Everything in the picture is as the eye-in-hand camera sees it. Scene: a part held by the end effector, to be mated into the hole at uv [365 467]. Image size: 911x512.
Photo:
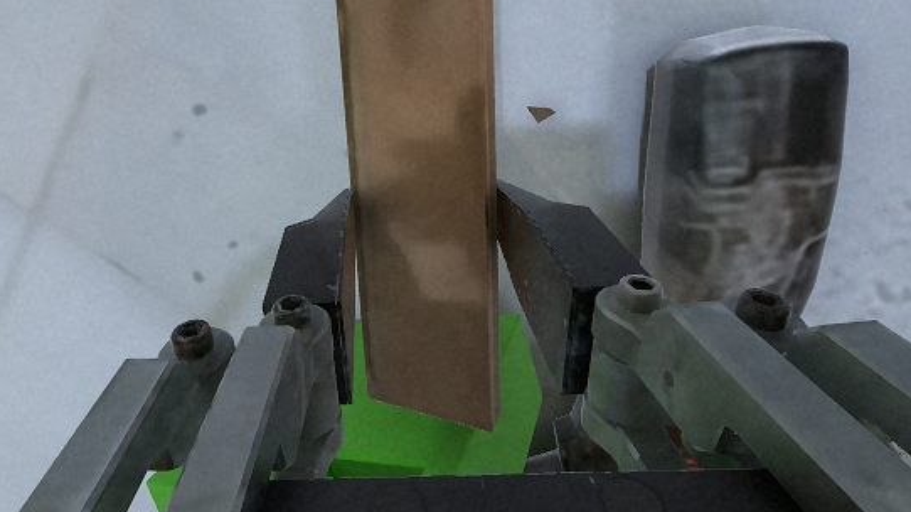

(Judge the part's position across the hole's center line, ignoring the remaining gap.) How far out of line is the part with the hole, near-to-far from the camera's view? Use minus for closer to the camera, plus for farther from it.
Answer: -7.3 mm
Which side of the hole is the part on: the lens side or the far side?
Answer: the lens side
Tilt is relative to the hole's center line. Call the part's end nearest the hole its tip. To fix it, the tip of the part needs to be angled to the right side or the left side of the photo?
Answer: It needs to be angled to the right side.
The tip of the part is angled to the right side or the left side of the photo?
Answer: It is angled to the left side.
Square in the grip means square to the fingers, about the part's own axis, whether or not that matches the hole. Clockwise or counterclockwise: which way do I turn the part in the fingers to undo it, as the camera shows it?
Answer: counterclockwise
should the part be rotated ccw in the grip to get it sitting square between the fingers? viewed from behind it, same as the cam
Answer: yes
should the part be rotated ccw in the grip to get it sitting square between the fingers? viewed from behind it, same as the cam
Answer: yes
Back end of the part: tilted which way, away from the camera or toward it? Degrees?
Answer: Toward the camera, 3°
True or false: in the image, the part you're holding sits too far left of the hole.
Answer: False
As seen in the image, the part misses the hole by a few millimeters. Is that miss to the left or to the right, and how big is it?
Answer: To the right, 22.1 mm
